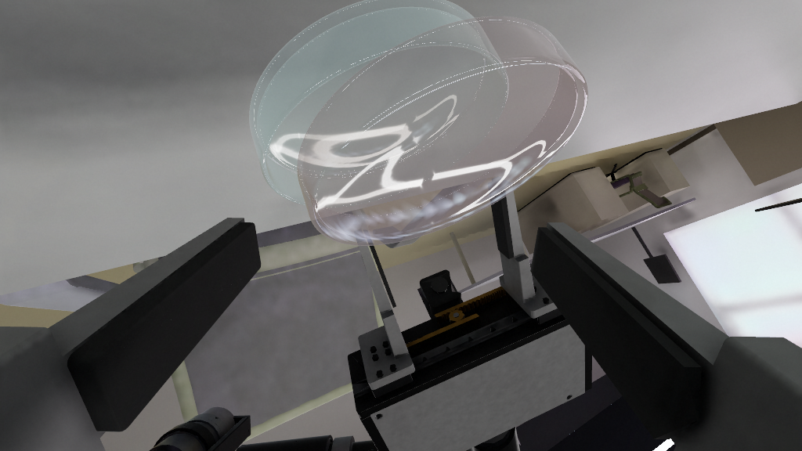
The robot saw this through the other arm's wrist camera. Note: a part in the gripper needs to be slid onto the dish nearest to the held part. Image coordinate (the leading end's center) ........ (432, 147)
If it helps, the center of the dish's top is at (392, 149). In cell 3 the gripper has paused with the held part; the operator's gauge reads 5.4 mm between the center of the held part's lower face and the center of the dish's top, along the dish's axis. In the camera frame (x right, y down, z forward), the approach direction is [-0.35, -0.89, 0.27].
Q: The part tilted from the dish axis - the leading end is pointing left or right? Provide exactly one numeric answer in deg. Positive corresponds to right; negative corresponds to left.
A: -1.5
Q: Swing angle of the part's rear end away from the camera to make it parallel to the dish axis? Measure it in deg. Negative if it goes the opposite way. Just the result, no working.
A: 4.3
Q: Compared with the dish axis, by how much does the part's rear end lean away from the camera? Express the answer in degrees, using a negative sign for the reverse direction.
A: -4.3
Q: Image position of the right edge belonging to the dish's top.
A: (510, 93)
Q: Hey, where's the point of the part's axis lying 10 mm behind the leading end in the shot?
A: (442, 168)
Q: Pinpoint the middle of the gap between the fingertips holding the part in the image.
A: (432, 209)
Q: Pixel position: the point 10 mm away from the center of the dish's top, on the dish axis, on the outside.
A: (401, 170)
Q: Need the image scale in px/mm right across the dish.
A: 2.5
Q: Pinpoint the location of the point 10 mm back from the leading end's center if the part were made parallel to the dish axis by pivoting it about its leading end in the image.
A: (442, 169)
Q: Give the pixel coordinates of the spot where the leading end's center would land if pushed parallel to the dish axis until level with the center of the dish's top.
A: (427, 136)
